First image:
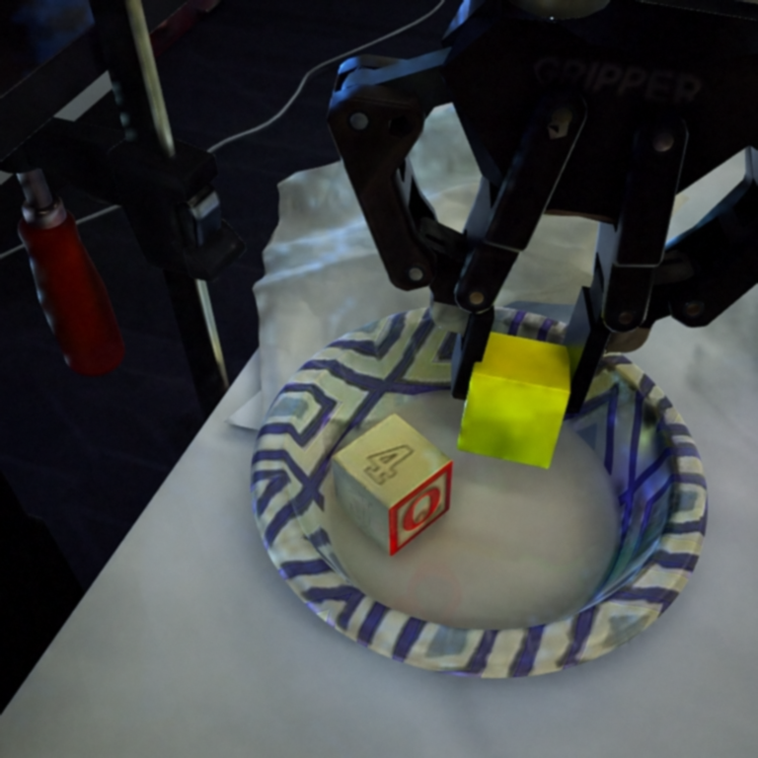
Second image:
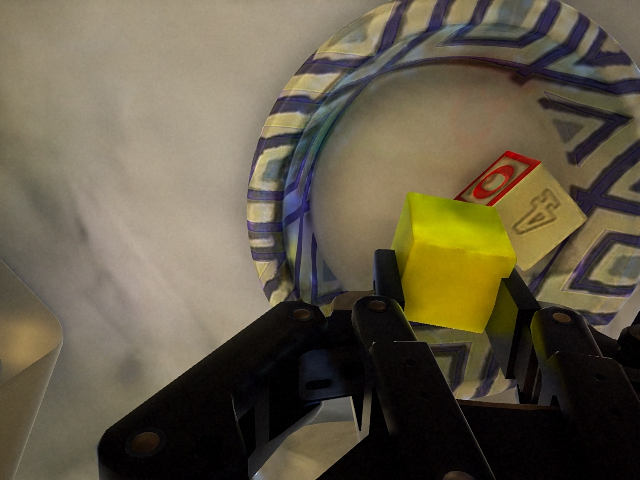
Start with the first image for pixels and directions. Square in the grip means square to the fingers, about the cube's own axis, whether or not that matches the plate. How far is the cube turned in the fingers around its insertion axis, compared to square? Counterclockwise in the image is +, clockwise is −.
-9°
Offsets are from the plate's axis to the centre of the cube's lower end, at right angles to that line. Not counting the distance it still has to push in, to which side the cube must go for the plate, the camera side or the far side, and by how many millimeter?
To the camera side, 5 mm.
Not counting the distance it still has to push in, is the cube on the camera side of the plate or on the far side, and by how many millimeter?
On the far side, 5 mm.
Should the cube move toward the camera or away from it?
toward
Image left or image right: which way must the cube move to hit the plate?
Image left
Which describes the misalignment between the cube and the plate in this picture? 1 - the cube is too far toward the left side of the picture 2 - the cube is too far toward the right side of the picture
2
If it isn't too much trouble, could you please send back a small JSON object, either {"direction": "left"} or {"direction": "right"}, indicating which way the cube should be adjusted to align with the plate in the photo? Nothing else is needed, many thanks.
{"direction": "left"}
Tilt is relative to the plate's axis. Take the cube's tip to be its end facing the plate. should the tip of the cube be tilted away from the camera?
yes
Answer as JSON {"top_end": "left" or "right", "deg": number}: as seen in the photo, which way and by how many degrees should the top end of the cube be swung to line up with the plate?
{"top_end": "left", "deg": 5}
